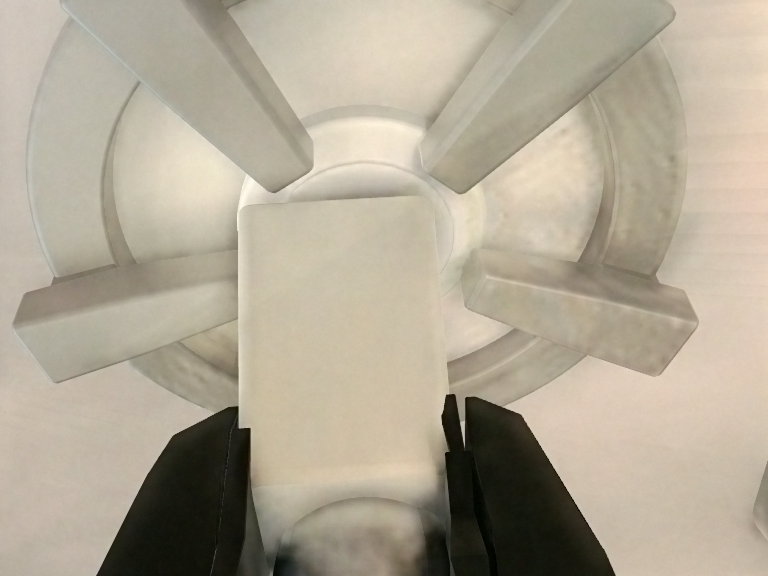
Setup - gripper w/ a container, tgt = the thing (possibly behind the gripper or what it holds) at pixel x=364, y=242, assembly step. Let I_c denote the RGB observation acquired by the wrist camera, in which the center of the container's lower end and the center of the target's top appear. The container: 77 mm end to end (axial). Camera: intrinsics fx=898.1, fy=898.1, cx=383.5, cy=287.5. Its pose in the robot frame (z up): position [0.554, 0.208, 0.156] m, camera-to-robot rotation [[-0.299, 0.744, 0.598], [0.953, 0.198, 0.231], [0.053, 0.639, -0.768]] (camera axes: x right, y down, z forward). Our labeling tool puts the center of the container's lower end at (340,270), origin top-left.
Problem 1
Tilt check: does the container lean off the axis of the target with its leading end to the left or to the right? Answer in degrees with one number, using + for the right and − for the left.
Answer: -1
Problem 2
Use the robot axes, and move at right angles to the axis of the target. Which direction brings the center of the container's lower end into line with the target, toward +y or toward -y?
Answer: +y
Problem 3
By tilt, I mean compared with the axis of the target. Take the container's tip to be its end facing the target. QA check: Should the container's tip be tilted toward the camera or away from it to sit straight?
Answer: The tip should be tilted 4° away from the camera.
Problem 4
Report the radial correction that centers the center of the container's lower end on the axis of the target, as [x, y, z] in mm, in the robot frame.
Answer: [-1.3, 4.6, 0.0]
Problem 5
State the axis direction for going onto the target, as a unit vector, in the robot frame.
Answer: [0.00, 0.00, -1.00]
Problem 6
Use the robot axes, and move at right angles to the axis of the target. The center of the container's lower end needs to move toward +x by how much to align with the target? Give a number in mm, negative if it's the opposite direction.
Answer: -1.3
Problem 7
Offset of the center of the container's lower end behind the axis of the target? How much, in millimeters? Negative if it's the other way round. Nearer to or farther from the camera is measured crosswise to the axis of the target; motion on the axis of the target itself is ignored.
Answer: -0.2
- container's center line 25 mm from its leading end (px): (344,370)
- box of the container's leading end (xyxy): [236, 192, 433, 337]
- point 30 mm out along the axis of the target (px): (370,346)
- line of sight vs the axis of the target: 37°
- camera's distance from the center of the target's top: 17.8 cm
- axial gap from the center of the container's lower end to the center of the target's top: 8.8 mm
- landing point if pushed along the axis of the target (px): (339,242)
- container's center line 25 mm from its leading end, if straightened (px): (342,362)
